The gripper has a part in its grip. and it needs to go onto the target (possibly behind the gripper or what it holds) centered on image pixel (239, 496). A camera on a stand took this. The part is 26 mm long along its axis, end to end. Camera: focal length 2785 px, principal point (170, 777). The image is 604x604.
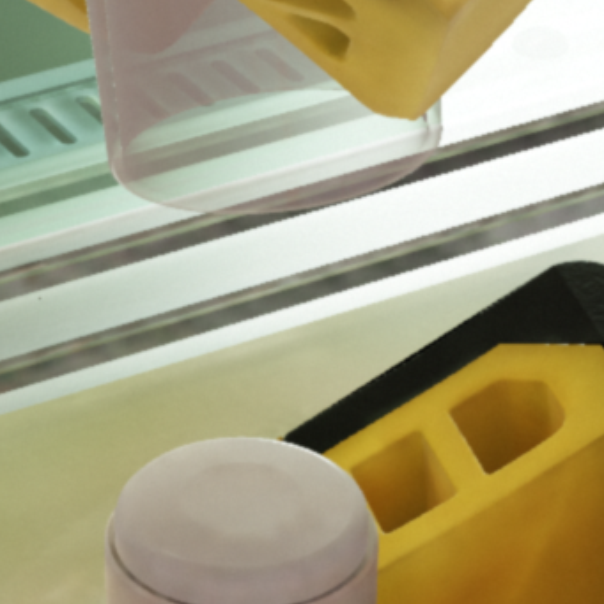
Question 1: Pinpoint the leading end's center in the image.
(275, 148)

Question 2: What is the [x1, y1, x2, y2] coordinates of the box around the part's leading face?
[109, 86, 442, 216]

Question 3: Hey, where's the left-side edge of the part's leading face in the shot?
(108, 164)

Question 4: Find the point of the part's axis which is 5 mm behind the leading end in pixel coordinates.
(269, 85)

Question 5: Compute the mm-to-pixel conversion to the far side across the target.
7.0

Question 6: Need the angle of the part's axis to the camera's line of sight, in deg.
69°

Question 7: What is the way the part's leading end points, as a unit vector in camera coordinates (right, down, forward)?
[0.11, 0.82, 0.56]

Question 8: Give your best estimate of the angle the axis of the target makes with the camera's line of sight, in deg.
56°

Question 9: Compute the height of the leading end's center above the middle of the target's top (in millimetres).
28 mm

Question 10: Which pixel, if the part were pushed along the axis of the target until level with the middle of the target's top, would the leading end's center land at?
(275, 457)

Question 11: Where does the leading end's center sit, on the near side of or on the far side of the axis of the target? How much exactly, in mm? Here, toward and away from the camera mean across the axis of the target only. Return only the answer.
far side, 6 mm

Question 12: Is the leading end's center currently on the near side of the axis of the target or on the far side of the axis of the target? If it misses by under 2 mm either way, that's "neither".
far side

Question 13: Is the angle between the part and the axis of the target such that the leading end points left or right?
right

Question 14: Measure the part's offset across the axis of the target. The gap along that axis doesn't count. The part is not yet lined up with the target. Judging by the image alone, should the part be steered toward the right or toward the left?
Toward the left

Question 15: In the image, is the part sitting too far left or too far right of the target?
Right

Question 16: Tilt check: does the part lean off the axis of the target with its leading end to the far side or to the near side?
near side

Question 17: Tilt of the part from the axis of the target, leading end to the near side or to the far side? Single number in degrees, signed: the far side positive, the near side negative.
-6
